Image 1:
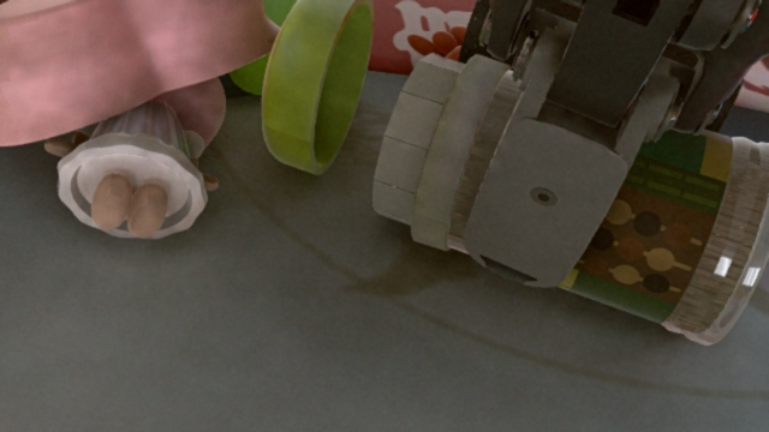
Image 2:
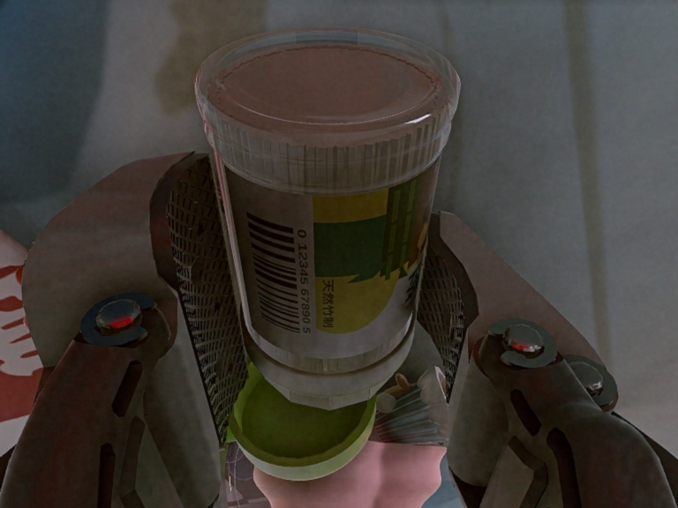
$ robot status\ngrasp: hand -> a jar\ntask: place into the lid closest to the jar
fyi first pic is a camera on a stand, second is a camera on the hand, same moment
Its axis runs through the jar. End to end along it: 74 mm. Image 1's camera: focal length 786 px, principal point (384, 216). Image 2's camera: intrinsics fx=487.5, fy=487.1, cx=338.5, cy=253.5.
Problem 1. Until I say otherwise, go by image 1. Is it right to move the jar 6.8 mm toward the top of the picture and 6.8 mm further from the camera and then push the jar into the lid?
Not yet. Tilt the jar's back end 5 degrees further from the camera, pivoting on its leading end. Then make that move, and slide it straight in.
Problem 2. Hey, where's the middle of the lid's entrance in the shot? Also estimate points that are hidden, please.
(344, 86)
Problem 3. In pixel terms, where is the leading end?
(404, 135)
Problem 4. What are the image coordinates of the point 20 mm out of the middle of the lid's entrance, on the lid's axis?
(426, 110)
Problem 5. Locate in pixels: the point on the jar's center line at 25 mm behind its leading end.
(512, 171)
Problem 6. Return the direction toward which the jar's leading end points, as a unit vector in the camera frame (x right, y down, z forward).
[-0.92, -0.33, 0.20]
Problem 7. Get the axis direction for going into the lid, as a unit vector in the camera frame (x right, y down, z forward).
[-0.95, -0.29, 0.13]
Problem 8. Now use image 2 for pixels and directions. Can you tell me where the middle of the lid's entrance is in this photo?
(300, 392)
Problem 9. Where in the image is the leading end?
(328, 345)
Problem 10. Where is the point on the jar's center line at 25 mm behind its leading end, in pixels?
(328, 280)
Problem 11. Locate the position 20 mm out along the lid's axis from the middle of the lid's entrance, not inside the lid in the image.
(291, 349)
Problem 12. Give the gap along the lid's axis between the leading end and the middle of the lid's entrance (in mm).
17.8 mm
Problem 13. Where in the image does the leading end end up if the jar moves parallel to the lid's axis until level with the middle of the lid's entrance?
(333, 383)
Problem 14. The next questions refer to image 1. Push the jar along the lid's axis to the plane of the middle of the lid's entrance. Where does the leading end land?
(329, 113)
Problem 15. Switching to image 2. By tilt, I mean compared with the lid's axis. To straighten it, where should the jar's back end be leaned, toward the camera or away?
It should be leaned away from the camera.
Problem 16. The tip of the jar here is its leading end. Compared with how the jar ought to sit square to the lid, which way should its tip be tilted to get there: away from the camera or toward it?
Toward it
